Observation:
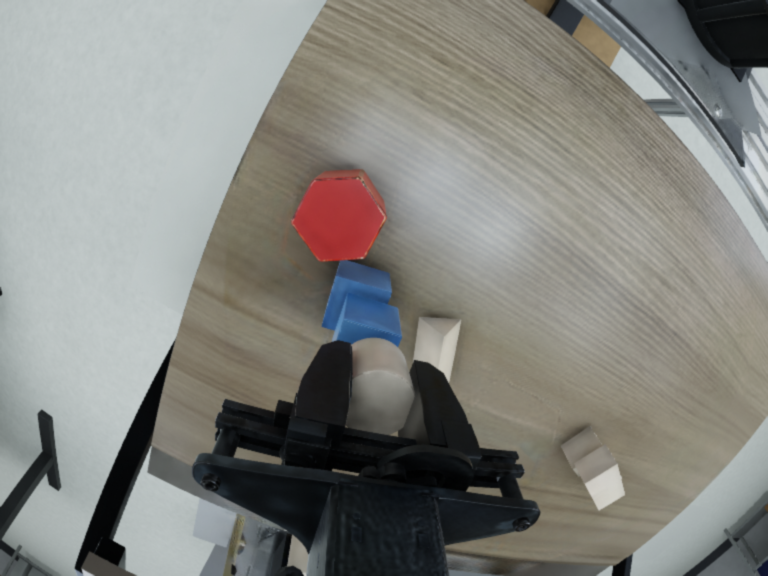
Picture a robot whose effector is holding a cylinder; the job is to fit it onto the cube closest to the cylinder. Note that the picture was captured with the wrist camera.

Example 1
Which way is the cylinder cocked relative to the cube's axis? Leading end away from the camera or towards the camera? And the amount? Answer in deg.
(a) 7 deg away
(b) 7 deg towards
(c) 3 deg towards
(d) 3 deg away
a
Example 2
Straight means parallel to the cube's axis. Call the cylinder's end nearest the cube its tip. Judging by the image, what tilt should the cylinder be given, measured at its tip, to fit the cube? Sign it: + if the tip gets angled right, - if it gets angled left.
3°
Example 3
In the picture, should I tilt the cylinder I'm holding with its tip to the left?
No
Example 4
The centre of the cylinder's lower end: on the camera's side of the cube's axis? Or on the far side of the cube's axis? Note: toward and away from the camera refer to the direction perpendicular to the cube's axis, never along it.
far side
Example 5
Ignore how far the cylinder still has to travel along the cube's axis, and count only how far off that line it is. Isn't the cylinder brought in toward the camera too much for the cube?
No
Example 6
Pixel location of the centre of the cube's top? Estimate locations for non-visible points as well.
(363, 354)
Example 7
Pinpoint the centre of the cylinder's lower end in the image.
(372, 368)
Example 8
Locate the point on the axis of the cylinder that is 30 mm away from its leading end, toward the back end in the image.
(376, 405)
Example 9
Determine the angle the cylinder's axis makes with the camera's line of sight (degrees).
27 deg
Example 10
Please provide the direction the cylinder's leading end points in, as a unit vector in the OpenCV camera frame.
[-0.08, -0.26, 0.96]
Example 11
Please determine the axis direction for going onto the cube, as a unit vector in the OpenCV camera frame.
[-0.03, -0.38, 0.93]
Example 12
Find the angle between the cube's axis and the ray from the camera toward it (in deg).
32 deg
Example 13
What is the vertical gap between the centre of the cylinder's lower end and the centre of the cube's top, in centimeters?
0.82 cm
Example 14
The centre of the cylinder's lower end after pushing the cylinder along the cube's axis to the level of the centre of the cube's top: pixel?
(372, 357)
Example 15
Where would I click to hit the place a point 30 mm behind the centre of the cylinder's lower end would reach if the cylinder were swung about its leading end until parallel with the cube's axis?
(372, 413)
